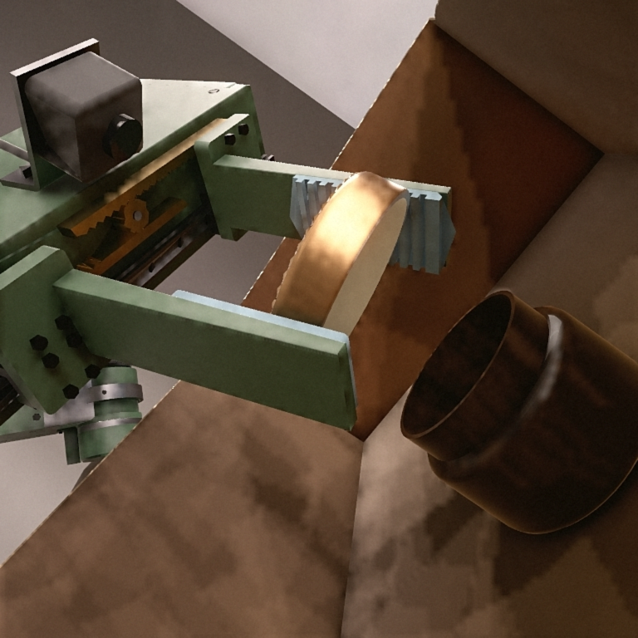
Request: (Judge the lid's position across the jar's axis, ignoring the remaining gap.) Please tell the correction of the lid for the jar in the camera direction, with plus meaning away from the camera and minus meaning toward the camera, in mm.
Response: +3.0 mm

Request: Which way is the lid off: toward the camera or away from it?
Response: Toward the camera, 3.0 mm.

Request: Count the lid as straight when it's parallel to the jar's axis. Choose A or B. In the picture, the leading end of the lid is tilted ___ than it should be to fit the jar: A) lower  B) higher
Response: B

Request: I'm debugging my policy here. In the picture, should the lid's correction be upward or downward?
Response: Downward

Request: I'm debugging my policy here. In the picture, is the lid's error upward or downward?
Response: Upward

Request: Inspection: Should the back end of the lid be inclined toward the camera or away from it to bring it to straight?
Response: The back end should be inclined 14° toward the camera.

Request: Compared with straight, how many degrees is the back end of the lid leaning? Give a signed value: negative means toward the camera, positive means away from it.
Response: +14°
